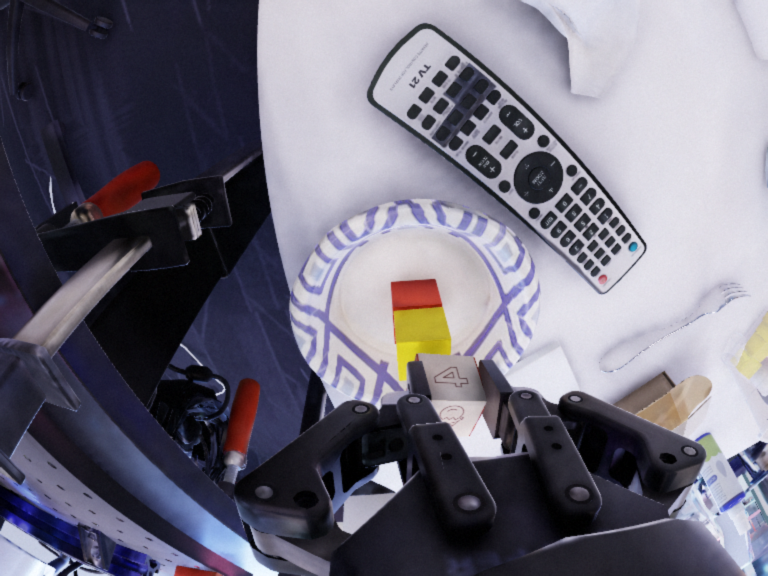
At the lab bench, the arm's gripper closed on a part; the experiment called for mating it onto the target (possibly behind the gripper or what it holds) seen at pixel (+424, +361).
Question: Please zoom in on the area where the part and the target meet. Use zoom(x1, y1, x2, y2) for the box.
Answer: zoom(340, 290, 500, 450)
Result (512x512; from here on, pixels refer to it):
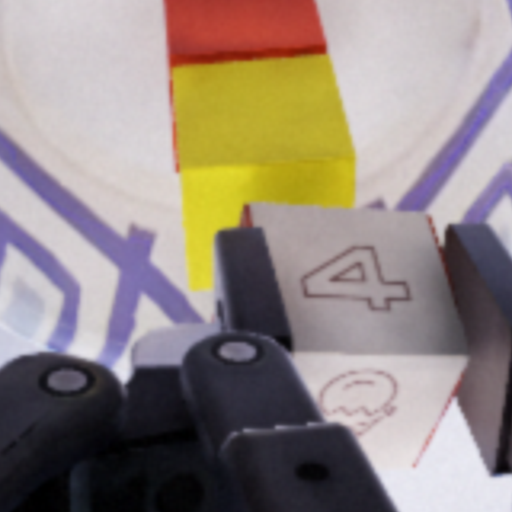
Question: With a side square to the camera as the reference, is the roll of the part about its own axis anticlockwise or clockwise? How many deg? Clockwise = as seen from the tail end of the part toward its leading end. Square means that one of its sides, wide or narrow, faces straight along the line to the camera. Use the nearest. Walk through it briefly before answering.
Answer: Across its leading end, its midline runs from (225, 264) to (404, 273)
Square to the camera, that would run from (225, 288) to (408, 249)
So it's rolled about 22° clockwise
=> 22 deg clockwise
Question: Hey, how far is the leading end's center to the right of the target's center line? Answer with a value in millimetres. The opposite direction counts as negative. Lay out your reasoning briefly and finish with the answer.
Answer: Leading end at (317, 269), target at (270, 228)
Gap along the axis ≈ 14.9 mm
Pushed straight on, it lands at (305, 205)
Its miss has a component of 37.9 px to the right
Scale that way ≈ 5.96 px/mm
Offset = 37.9 / 5.96 = 6.4 mm
=> 6.4
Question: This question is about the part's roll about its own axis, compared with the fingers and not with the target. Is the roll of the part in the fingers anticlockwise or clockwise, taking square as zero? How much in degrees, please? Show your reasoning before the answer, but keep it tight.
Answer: Across its leading end, its midline runs from (225, 264) to (404, 273)
Square in the fingers, that would run from (224, 273) to (407, 264)
So it's rolled about 8° clockwise
=> 8 deg clockwise
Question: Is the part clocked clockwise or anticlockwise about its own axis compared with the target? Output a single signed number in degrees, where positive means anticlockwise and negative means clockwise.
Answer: -13
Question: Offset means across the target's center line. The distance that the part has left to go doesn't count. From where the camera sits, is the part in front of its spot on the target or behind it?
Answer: in front
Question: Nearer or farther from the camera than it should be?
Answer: nearer
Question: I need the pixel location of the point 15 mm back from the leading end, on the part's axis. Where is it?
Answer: (331, 341)
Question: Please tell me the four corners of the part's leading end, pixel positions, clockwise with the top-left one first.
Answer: (243, 199), (430, 210), (381, 329), (209, 323)
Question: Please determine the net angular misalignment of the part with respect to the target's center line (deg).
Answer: 1
